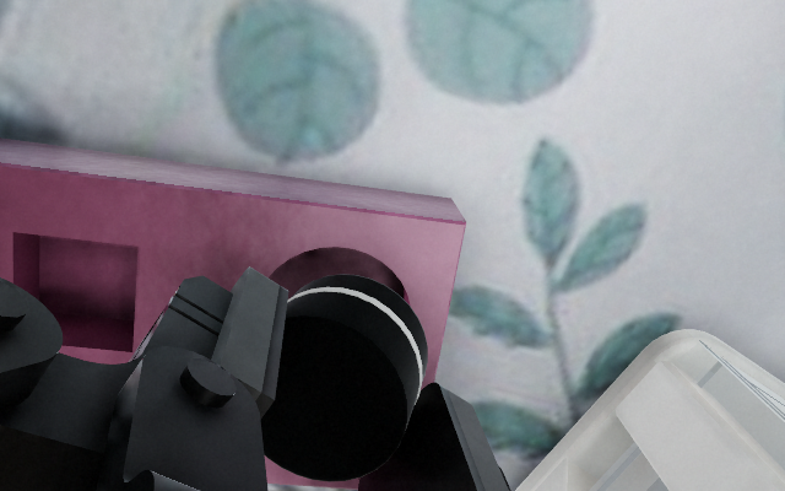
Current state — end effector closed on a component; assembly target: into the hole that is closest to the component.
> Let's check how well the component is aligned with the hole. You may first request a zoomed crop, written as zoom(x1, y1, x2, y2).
zoom(200, 180, 510, 490)
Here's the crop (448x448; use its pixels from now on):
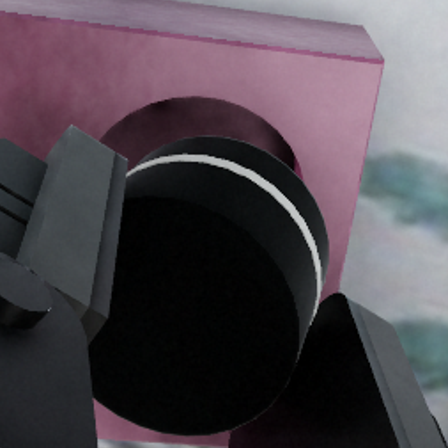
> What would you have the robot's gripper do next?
Swing the component's tail end 19° right, pivoting on its leading end. Shift the component 3 mm left and 1 mm closer to the camera. Then push it straight in.
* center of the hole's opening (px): (192, 204)
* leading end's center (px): (222, 235)
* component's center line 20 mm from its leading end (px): (168, 321)
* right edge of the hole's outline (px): (305, 195)
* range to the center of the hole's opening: 13.4 cm
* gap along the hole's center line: 7 mm
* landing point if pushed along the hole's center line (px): (220, 208)
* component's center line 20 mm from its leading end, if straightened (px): (231, 324)
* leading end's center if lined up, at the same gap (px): (193, 231)
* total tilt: 19°
